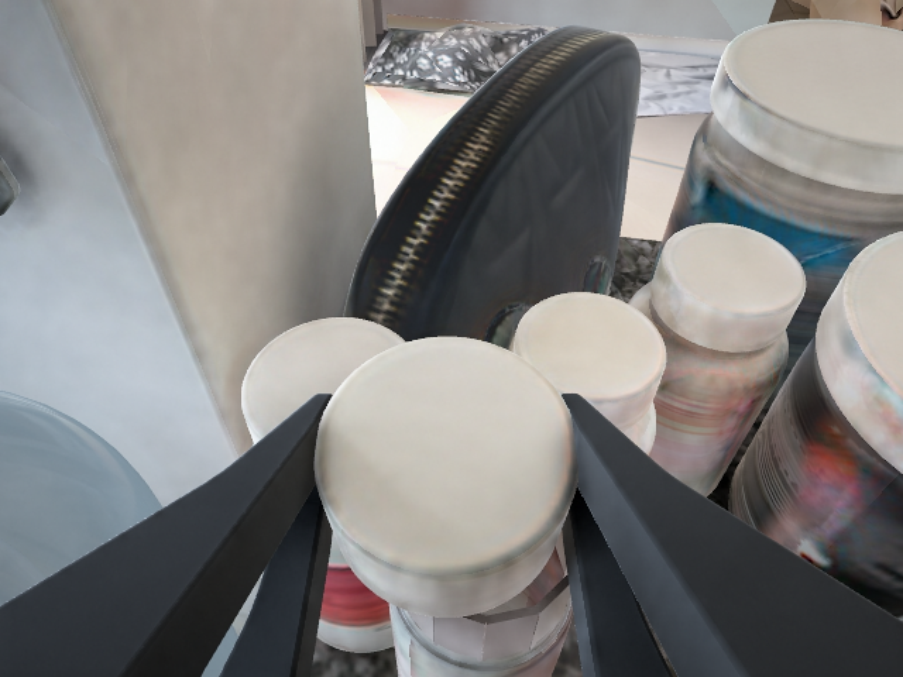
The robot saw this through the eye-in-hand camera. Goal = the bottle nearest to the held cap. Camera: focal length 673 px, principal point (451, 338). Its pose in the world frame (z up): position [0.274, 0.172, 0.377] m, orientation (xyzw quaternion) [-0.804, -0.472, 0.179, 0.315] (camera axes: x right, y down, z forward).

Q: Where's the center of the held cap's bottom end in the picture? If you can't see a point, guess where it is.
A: (447, 499)
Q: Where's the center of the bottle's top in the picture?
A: (488, 525)
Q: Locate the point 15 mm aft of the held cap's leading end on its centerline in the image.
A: (447, 461)
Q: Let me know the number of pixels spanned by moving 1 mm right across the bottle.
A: 5.7
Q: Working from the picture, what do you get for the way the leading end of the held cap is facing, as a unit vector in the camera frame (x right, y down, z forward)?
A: [0.00, 0.59, 0.81]
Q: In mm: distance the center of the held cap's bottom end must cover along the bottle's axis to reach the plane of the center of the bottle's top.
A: 4.6 mm
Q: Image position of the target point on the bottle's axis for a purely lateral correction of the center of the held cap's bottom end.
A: (489, 512)
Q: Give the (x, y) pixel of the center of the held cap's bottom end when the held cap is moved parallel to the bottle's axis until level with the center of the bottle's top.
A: (447, 512)
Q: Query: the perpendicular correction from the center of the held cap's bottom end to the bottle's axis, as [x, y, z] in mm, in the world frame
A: [5.7, 5.1, 0.0]
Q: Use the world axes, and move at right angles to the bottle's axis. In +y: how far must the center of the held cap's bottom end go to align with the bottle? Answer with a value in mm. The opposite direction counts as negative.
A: 5.1
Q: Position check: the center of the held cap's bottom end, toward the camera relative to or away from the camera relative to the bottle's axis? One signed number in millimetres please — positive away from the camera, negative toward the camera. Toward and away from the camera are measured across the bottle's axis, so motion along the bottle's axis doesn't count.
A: 2.0
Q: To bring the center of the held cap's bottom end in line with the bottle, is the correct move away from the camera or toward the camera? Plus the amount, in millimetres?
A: 2.0 mm toward
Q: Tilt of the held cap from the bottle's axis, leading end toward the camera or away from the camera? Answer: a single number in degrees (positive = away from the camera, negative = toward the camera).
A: 6.5
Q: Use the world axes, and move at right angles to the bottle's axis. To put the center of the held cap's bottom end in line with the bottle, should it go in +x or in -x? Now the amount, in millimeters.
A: 5.7 mm +x
